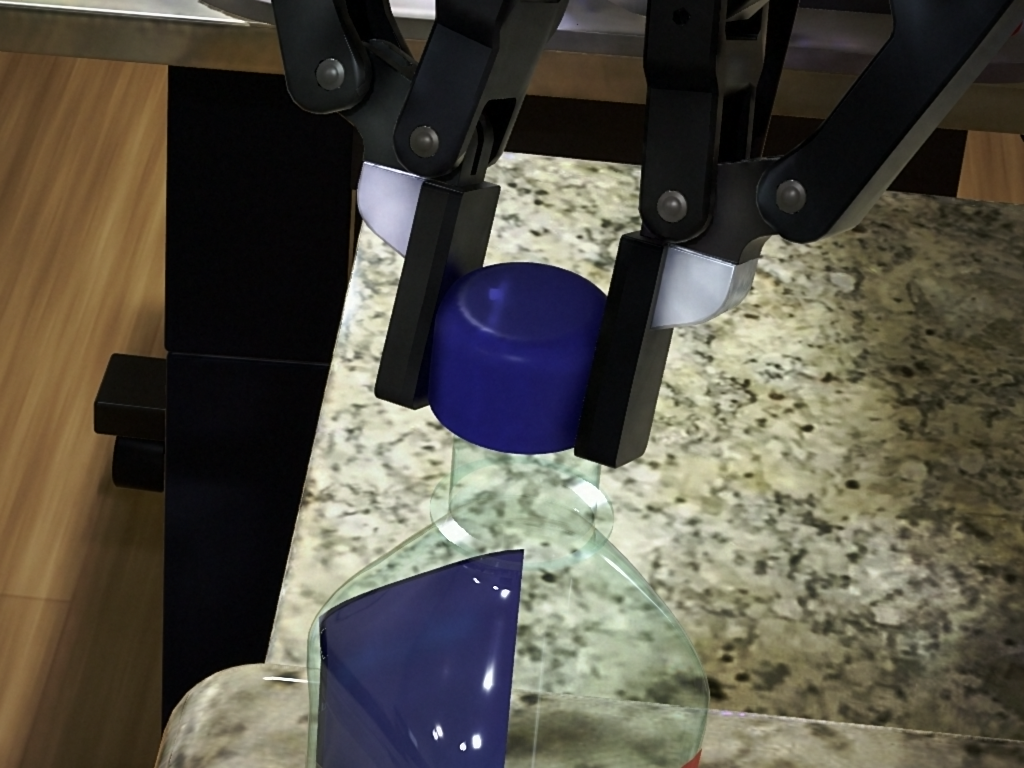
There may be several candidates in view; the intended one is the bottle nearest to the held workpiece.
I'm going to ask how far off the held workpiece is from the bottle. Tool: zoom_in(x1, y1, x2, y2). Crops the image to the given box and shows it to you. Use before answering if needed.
zoom_in(300, 230, 610, 540)
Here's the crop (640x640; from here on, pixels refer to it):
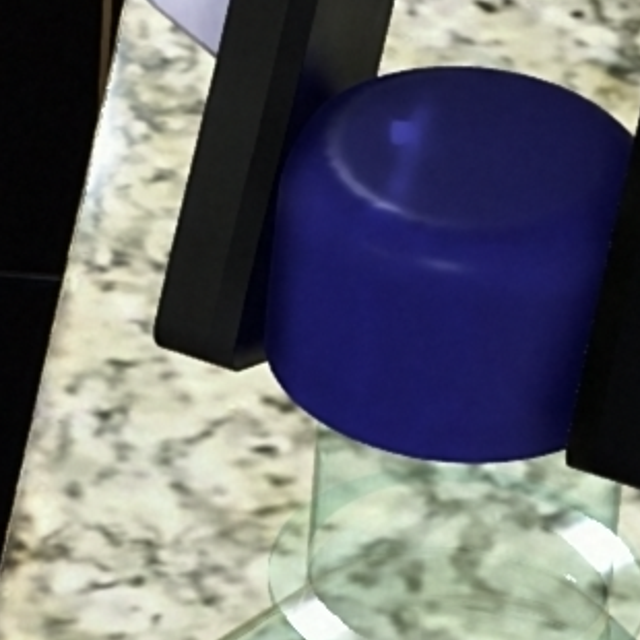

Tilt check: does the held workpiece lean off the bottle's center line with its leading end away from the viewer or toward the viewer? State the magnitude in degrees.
away, 1 deg

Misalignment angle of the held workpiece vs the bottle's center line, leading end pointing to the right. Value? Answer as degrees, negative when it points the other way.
0

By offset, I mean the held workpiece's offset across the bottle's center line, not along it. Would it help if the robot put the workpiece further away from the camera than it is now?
No

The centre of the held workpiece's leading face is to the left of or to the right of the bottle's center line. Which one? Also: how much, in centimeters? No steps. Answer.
left, 0.2 cm

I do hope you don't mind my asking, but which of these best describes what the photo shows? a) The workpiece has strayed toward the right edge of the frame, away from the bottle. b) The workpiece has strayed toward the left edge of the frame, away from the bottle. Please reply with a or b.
b

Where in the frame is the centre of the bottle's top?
(471, 441)

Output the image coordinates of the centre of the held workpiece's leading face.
(454, 353)

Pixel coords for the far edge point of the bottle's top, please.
(478, 354)

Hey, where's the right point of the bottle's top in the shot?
(627, 455)

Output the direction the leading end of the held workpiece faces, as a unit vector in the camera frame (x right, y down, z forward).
[-0.08, 0.82, 0.57]

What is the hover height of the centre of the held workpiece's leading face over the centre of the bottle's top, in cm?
0.7 cm

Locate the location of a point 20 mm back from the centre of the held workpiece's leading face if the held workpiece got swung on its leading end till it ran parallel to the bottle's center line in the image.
(473, 146)

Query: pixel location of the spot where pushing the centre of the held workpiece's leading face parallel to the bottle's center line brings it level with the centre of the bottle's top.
(448, 426)

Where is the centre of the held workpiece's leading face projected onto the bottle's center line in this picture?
(477, 368)
